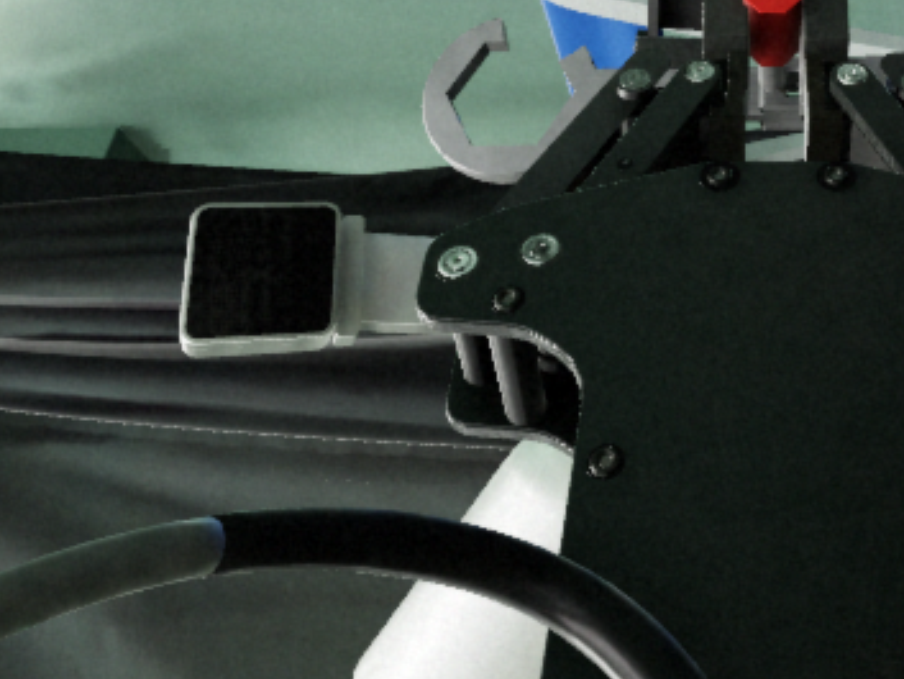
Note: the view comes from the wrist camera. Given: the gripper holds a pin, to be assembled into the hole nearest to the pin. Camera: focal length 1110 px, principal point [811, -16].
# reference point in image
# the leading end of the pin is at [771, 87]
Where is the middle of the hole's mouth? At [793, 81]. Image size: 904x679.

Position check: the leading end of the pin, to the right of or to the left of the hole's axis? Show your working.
Leading end at [771, 87], hole at [793, 81]
Gap along the axis ≈ 1.4 mm
Pushed straight in, it lands at [771, 90]
Its miss has a component of 22.5 px to the left
Scale that way ≈ 4.92 px/mm
Offset = 22.5 / 4.92 = 4.6 mm
=> left

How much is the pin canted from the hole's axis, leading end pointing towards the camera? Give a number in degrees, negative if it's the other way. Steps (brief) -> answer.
Leading end at [771, 87]
30 mm back along its center line: [772, 22]
If it were straight, that would be at [769, 22]
The difference has a component of 0.5 px further from the camera
At about 5.08 px/mm, that's 0.5 / 5.08 = 0.1 mm
Its rear end leans asin(0.1 / 30) = 0° that way
=> 0

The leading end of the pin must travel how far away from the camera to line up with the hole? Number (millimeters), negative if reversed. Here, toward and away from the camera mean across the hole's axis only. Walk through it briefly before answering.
Leading end at [771, 87], hole at [793, 81]
Gap along the axis ≈ 1.4 mm
Pushed straight in, it lands at [771, 90]
Its miss has a component of 8.5 px nearer to the camera
Scale that way ≈ 4.57 px/mm
Offset = 8.5 / 4.57 = 1.9 mm
=> +1.9

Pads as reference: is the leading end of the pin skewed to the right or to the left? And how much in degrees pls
0°

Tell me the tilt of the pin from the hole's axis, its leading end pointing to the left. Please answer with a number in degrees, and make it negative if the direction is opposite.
+1

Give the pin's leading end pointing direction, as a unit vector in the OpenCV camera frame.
[-0.04, 0.47, 0.88]

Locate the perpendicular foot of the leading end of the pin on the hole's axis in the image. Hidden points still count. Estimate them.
[793, 79]
